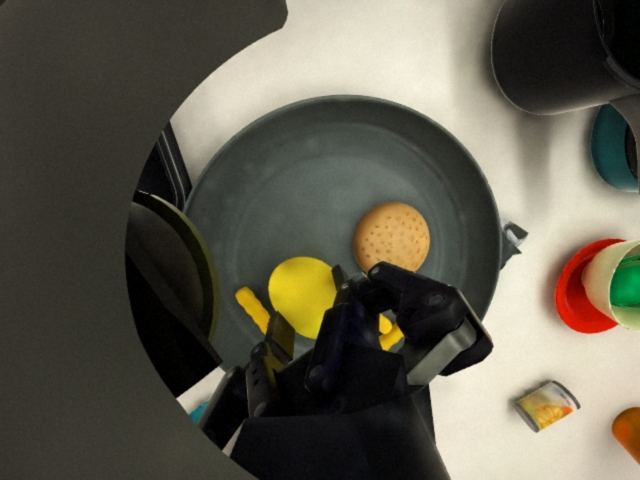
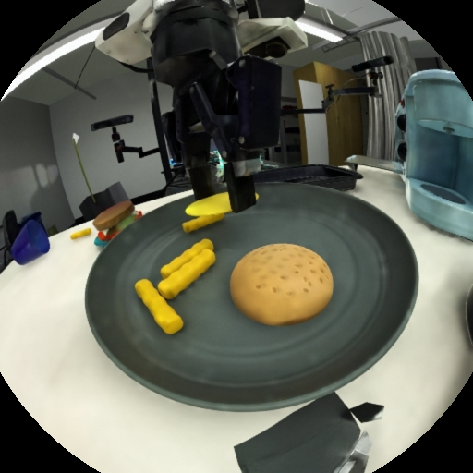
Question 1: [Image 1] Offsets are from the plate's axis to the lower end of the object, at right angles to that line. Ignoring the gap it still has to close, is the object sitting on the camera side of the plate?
No
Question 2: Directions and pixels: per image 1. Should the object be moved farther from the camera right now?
No
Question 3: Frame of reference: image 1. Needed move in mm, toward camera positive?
6.0 mm
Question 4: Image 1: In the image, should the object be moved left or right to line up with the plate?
Right
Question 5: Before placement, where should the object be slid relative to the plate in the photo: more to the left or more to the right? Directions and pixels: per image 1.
It should be slid more to the right.
